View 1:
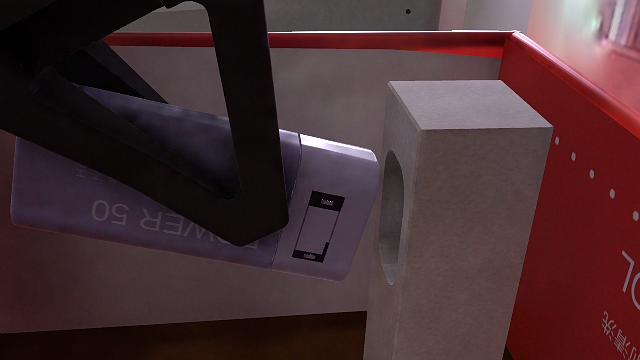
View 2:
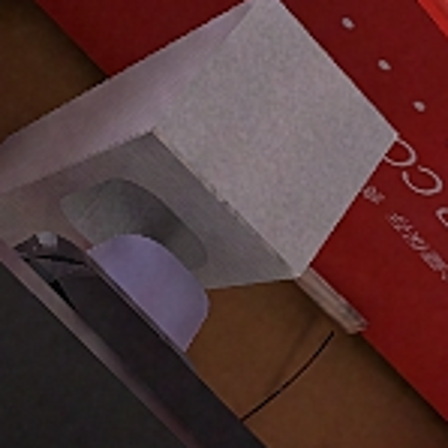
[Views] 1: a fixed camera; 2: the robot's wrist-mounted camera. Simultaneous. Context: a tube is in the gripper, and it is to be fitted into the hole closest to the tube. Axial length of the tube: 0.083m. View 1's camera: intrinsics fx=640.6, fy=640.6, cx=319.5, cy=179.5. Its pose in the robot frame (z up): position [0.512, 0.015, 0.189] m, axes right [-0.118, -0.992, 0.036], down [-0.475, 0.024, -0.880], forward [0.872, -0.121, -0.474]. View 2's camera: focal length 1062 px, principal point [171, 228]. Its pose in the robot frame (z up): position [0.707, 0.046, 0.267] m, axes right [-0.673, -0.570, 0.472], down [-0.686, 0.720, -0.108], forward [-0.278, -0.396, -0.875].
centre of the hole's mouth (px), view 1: [390, 218]
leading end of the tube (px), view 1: [356, 216]
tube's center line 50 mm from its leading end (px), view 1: [166, 179]
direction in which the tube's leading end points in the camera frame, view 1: [0.96, 0.20, 0.21]
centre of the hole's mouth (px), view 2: [130, 231]
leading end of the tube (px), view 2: [124, 291]
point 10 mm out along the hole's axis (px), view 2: [98, 272]
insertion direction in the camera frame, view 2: [0.56, -0.73, 0.39]
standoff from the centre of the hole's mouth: 10.6 mm
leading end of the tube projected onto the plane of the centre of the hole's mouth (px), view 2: [159, 247]
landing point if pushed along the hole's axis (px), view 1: [395, 215]

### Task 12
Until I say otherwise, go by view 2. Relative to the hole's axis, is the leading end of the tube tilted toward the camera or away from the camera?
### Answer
away

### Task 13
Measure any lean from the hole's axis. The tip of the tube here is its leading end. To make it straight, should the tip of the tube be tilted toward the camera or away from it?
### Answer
The tip should be tilted 14° toward the camera.

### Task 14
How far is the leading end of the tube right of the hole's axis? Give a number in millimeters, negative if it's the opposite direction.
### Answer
5.8

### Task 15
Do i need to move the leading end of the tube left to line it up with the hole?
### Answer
yes

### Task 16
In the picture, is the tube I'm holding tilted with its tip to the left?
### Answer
Yes

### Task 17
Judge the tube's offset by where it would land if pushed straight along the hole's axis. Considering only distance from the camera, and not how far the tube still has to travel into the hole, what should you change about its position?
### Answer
Move it farther from the camera

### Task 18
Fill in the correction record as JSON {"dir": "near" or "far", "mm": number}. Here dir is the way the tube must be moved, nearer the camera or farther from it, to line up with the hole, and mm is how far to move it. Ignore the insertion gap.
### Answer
{"dir": "far", "mm": 2.4}

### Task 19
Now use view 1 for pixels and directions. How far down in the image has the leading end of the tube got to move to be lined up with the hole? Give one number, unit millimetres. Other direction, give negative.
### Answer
0.8

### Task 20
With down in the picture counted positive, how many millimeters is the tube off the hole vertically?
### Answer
-0.8 mm
